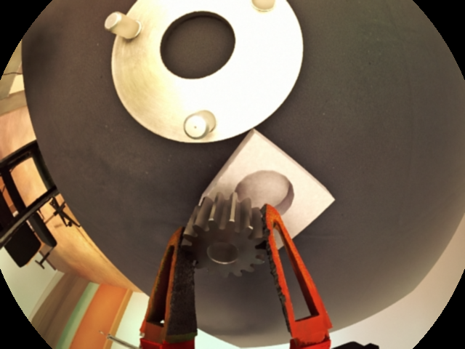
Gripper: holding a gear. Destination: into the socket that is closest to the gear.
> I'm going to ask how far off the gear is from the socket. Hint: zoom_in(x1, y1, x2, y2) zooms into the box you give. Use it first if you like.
zoom_in(110, 100, 340, 330)
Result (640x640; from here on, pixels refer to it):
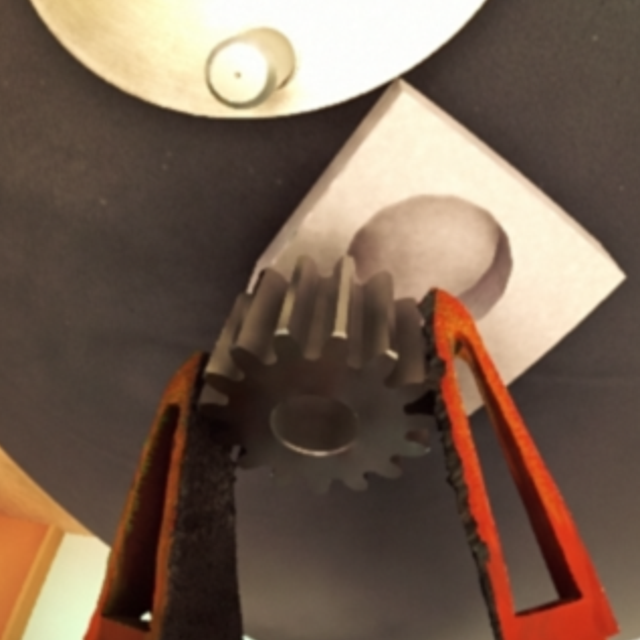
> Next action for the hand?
Tilt the gear's rear end 4° further from the camera, pivoting on its leading end. Shift the gear 24.2 mm to the right and 1.4 mm nearer to the camera. Then push it straight in.
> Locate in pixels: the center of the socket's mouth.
[429, 273]
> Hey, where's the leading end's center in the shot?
[327, 339]
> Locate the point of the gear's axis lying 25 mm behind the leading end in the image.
[315, 424]
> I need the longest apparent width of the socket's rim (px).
170 px
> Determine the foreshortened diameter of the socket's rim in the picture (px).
142 px
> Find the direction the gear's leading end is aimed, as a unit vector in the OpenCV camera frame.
[0.06, -0.37, 0.93]
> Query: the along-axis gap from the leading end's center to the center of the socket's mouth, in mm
22.0 mm
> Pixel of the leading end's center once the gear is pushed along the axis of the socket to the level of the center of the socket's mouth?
[333, 282]
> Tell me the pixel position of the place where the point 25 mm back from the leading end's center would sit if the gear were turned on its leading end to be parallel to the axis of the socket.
[317, 430]
